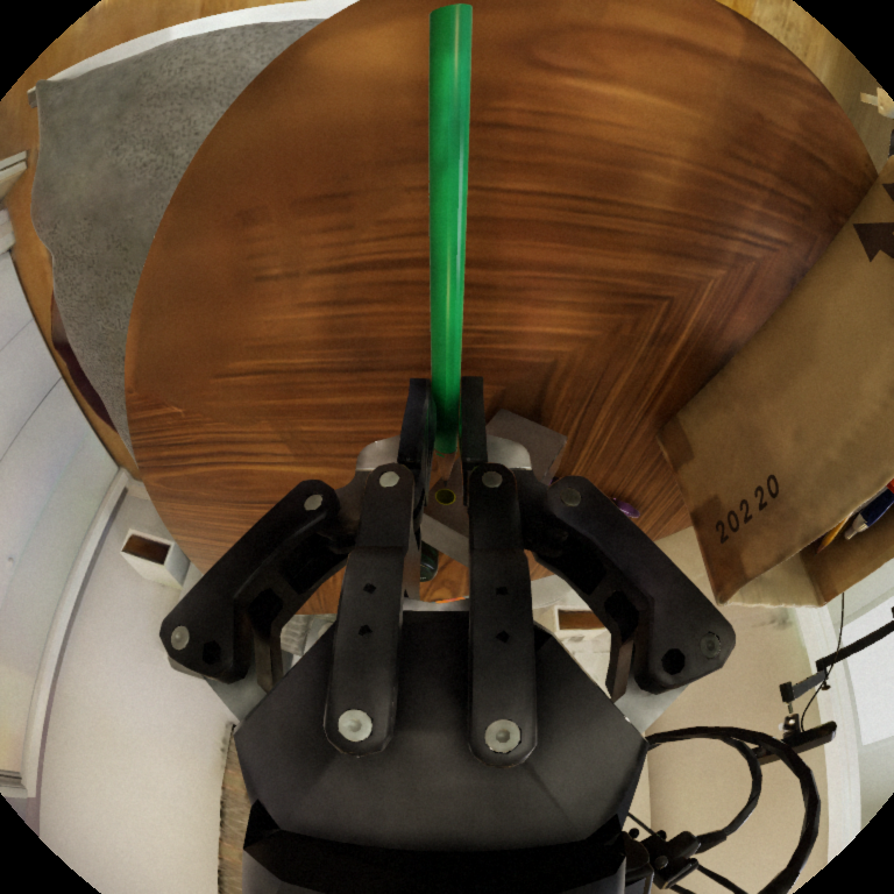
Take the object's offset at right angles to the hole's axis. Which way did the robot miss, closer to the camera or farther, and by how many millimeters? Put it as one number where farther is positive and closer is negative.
+4 mm
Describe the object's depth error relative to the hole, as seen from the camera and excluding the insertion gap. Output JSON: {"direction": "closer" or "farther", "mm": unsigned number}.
{"direction": "farther", "mm": 4}
